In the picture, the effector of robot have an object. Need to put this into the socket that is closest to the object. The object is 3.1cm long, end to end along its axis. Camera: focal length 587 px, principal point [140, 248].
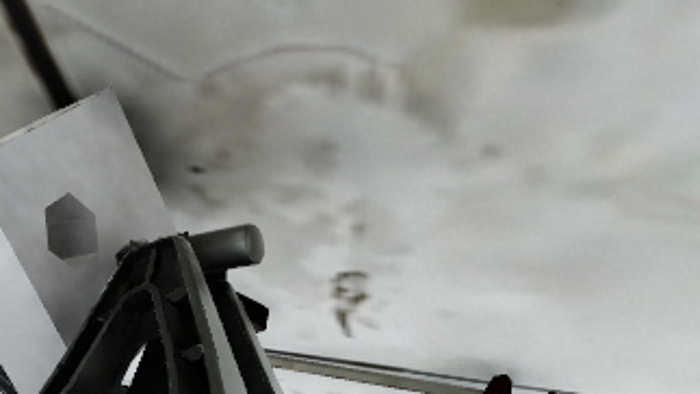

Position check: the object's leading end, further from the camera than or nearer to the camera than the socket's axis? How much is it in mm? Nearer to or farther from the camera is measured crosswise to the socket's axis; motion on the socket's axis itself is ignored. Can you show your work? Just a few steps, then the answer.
Leading end at [127, 267], socket at [72, 231]
Gap along the axis ≈ 6.9 mm
Pushed straight in, it lands at [105, 271]
Its miss has a component of 24.7 px further from the camera
Scale that way ≈ 3.17 px/mm
Offset = 24.7 / 3.17 = 7.8 mm
Answer: further, 7.8 mm
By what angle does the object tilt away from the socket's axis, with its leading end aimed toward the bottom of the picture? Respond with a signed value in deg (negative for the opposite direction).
1
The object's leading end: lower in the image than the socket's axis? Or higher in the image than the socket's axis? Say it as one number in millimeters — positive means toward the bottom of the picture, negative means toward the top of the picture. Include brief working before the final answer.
Leading end at [127, 267], socket at [72, 231]
Gap along the axis ≈ 6.9 mm
Pushed straight in, it lands at [105, 271]
Its miss has a component of 45.4 px toward the bottom of the picture
Scale that way ≈ 4.42 px/mm
Offset = 45.4 / 4.42 = 10.3 mm
Answer: 10.3
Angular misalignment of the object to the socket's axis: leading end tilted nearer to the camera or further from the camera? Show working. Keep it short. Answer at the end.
If it were straight, the object would be seen about 48° from end-on
It's seen about 54° from end-on
Its rear end leans 54 - 48 = 6° further from the camera, so its leading end points nearer to the camera
Answer: nearer
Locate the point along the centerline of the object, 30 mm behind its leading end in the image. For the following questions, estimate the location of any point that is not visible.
[249, 244]
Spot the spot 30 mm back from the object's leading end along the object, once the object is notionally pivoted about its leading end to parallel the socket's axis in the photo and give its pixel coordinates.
[242, 249]
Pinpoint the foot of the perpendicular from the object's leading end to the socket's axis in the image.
[94, 226]
